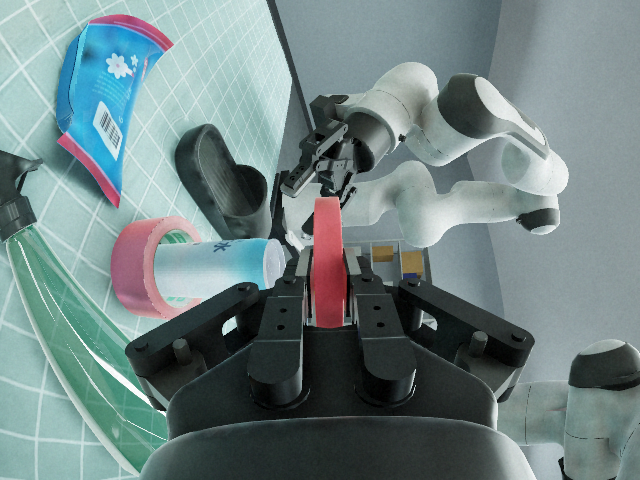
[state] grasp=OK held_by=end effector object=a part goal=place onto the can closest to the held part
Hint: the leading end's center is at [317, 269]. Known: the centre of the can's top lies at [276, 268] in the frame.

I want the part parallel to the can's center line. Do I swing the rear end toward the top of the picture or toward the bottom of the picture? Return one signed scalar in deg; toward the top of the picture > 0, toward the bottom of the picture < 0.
1
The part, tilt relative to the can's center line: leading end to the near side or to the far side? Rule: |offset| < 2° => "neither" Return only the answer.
Near side
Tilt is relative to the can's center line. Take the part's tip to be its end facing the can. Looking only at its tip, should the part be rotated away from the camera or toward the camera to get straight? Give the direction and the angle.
Away from the camera, 9°
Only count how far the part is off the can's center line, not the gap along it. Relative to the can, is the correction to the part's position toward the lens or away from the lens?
Away from the lens
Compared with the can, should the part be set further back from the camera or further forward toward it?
Further back
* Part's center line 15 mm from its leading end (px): [339, 268]
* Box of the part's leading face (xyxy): [313, 197, 320, 341]
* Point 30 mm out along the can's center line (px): [312, 267]
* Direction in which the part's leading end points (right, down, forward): [-1.00, 0.03, 0.03]
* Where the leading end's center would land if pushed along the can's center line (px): [261, 270]
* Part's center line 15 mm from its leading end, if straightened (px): [339, 268]
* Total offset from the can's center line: 33.7 mm
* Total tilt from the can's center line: 9°
